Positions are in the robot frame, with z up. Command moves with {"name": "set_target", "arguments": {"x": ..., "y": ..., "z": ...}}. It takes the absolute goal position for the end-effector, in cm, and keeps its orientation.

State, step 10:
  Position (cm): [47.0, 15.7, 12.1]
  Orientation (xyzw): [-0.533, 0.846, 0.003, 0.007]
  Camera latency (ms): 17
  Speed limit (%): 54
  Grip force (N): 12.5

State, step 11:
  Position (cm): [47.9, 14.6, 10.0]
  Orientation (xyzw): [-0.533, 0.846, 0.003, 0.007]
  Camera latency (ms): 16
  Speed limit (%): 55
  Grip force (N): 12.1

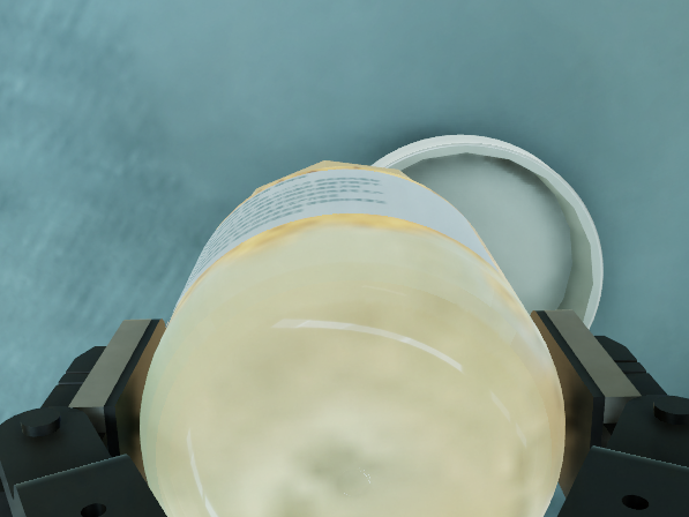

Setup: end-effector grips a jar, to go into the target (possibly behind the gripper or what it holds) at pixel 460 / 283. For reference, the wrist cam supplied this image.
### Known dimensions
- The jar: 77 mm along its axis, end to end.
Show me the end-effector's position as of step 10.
[47.0, 15.7, 12.1]
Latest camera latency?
16 ms
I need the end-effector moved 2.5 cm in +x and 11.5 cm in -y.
{"name": "set_target", "arguments": {"x": 50.4, "y": 3.1, "z": 10.0}}
